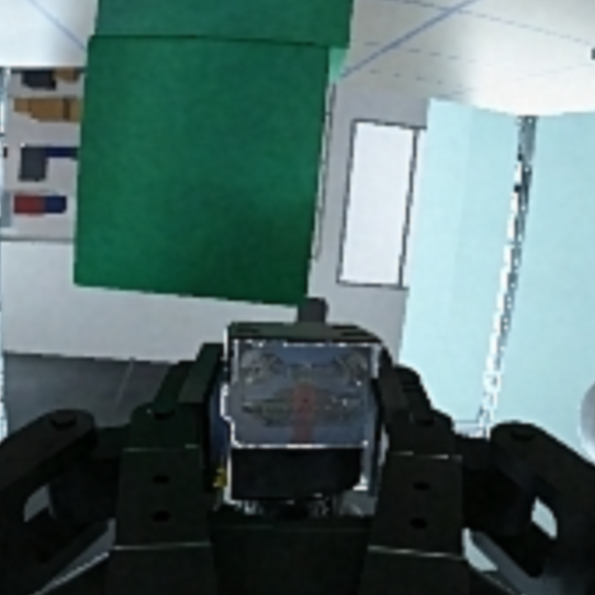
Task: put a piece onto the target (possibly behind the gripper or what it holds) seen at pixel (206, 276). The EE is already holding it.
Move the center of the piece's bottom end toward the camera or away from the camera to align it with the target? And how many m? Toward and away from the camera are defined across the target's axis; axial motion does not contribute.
Can't tell exactly from this view: probably between 0.0050 m toward and 0.0130 m away. I'd look again from closer, or from another side.

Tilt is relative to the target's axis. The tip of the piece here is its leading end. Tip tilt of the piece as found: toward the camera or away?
As found, the tip is tilted 7° away from the camera.

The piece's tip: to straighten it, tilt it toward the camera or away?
Toward, by 7°.

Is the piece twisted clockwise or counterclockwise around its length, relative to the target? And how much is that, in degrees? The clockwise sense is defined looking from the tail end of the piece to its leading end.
clockwise, 8°

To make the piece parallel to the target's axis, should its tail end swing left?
yes

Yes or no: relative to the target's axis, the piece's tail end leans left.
no

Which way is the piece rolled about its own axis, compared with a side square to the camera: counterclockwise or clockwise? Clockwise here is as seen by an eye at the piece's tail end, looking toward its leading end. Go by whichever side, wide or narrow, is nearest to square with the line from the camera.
clockwise

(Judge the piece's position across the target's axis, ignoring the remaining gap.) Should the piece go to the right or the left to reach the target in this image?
The left

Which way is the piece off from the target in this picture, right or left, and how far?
Right, 22.8 mm
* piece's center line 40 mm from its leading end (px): [293, 489]
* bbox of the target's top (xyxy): [70, 253, 309, 309]
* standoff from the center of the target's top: 0.0106 m
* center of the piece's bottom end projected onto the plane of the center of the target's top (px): [304, 285]
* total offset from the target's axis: 0.0229 m
